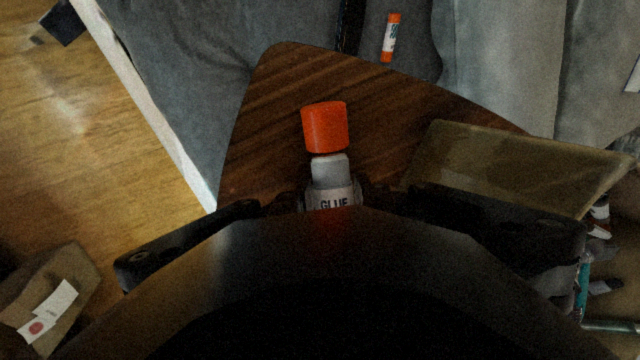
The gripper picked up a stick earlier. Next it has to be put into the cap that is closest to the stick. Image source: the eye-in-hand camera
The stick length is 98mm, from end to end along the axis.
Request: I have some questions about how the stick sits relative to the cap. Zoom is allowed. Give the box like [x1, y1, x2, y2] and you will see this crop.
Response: [270, 110, 370, 210]
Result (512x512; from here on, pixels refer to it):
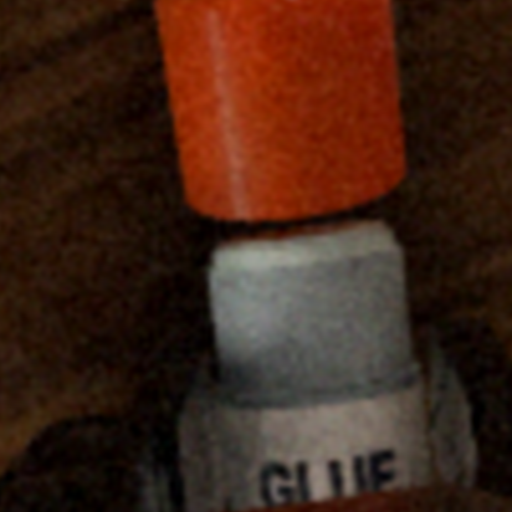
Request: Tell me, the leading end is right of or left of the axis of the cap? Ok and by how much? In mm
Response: left, 0.2 mm
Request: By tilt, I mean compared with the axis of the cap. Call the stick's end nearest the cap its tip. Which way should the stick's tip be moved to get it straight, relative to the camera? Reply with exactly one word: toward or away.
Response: toward
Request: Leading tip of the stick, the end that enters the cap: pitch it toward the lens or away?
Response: Toward the lens
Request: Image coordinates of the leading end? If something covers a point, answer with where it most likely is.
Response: (300, 230)
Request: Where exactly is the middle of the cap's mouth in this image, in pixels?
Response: (296, 183)
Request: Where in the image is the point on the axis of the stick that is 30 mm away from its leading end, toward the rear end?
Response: (327, 462)
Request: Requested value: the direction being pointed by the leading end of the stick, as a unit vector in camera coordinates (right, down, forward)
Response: [-0.12, -0.98, -0.15]
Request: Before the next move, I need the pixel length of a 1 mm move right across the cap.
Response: 8.1
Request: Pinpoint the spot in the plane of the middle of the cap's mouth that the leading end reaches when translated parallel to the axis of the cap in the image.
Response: (294, 183)
